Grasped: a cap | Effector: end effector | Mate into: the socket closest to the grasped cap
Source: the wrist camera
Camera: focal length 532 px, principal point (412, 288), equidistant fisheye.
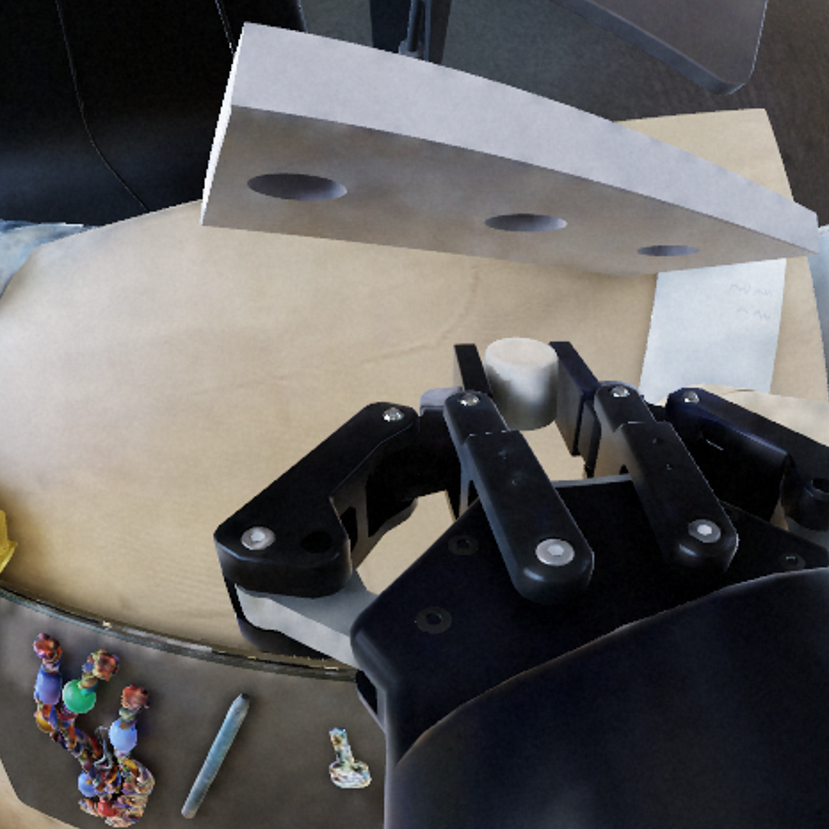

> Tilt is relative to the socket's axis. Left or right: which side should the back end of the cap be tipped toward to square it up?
Right

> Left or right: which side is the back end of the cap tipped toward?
Left

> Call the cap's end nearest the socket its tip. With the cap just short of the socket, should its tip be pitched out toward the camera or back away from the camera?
Back away from the camera

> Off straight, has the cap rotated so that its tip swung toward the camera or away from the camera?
Toward the camera

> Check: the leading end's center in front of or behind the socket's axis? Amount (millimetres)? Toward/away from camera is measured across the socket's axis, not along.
Can't tell exactly from this view: somewhere between 3.0 mm in front and 8.0 mm behind. I'd look again from closer, or from another side.
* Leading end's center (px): (522, 350)
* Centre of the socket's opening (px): (525, 223)
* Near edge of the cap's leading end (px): (520, 366)
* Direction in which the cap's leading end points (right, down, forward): [0.02, -0.95, -0.31]
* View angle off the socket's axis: 78°
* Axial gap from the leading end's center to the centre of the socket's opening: 38.6 mm
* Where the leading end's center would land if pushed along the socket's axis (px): (525, 223)
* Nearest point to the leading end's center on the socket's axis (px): (522, 350)
